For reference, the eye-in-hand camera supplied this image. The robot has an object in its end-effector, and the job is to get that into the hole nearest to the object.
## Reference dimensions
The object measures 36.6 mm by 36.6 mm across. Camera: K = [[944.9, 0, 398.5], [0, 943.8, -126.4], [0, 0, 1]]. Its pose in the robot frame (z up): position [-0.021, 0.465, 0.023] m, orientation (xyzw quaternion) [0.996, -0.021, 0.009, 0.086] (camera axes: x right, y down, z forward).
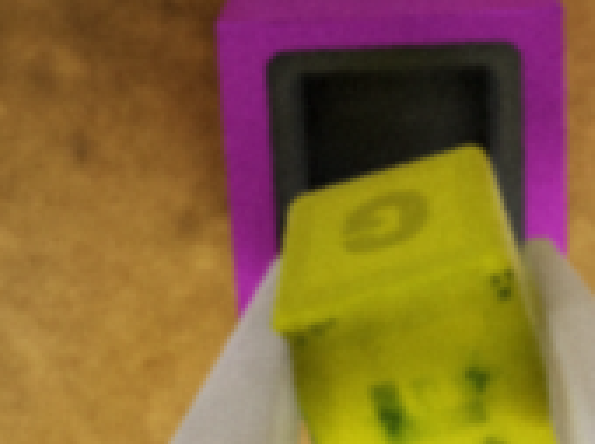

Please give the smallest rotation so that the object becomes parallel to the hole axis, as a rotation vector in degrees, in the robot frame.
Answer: [-2, 0, 0]

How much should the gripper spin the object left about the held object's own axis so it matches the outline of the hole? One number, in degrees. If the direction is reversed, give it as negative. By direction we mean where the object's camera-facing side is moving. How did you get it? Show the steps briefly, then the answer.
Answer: Across its leading end, its midline runs from [320, 279] to [508, 224]
Matched to the hole, that would run from [315, 257] to [511, 247]
So it's rolled about 15° left
=> -15

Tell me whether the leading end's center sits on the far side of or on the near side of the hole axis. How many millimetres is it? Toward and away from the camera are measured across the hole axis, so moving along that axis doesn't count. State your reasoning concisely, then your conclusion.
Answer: Leading end at [413, 252], hole at [398, 166]
Gap along the axis ≈ 19.4 mm
Pushed straight in, it lands at [410, 198]
Its miss has a component of 32.8 px to the far side
Scale that way ≈ 4.6 px/mm
Offset = 32.8 / 4.6 = 7.1 mm
=> far side, 7.1 mm

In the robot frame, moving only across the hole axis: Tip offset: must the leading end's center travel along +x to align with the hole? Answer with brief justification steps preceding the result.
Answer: Move right ≈ -1.9 mm, along [1.00, 0.01, 0.00]
Move to the far side ≈ -7.1 mm, along [0.01, -1.00, 0.00]
x: -1.9 × 1.0 + -7.1 × 0.01 = -2.0 mm
=> no

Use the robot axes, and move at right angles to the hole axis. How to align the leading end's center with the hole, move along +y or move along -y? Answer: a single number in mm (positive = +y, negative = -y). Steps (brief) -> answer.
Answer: Move right ≈ -1.9 mm, along [1.00, 0.01, 0.00]
Move to the far side ≈ -7.1 mm, along [0.01, -1.00, 0.00]
y: -1.9 × 0.01 + -7.1 × -1.0 = 7.1 mm
=> +7.1

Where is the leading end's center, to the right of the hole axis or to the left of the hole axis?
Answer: right

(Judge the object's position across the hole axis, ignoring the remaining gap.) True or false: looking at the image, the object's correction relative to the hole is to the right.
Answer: False

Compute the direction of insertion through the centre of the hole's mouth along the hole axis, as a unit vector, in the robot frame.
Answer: [0.00, 0.00, -1.00]

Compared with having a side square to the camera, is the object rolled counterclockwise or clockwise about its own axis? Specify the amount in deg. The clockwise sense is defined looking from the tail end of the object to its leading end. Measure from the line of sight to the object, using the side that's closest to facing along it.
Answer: counterclockwise, 14 degrees

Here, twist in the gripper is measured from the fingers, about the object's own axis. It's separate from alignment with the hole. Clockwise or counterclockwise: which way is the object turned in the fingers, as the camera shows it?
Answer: counterclockwise

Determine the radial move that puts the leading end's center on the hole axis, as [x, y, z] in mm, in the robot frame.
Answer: [-2.0, 7.1, 0.0]
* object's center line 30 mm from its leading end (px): [421, 369]
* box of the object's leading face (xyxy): [288, 137, 534, 361]
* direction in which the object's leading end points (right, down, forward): [-0.03, -0.20, 0.98]
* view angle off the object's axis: 33 degrees
